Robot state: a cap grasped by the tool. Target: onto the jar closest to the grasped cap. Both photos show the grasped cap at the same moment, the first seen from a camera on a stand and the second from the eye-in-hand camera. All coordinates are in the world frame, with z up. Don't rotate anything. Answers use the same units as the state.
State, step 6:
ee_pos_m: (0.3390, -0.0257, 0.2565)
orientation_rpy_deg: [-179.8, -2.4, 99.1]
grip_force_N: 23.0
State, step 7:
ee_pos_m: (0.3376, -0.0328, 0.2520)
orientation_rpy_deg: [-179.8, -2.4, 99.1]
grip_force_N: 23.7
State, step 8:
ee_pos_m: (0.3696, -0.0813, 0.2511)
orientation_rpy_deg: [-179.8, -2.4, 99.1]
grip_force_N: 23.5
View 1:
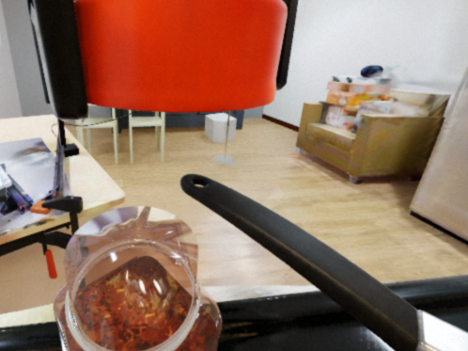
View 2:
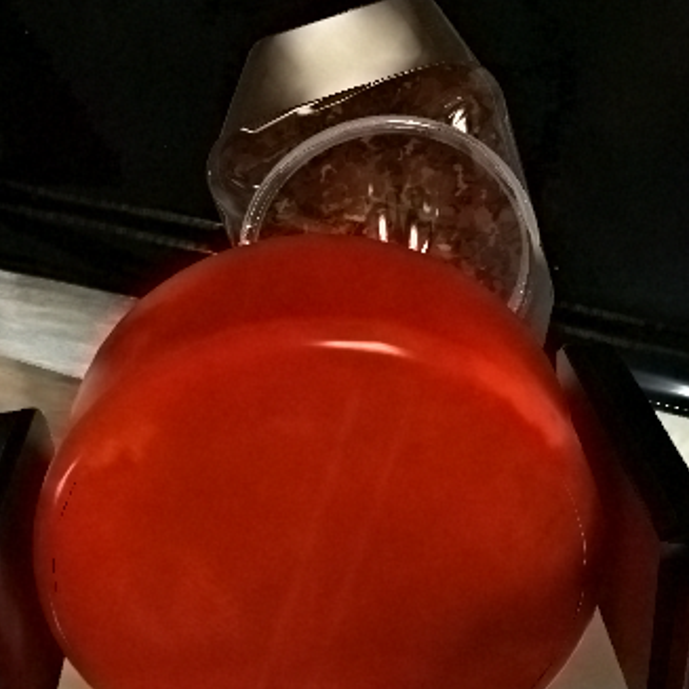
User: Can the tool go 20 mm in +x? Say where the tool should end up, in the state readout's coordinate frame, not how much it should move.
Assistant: (0.3896, -0.0813, 0.2511)

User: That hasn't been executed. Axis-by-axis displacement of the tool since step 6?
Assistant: (0.0306, -0.0556, -0.0054)
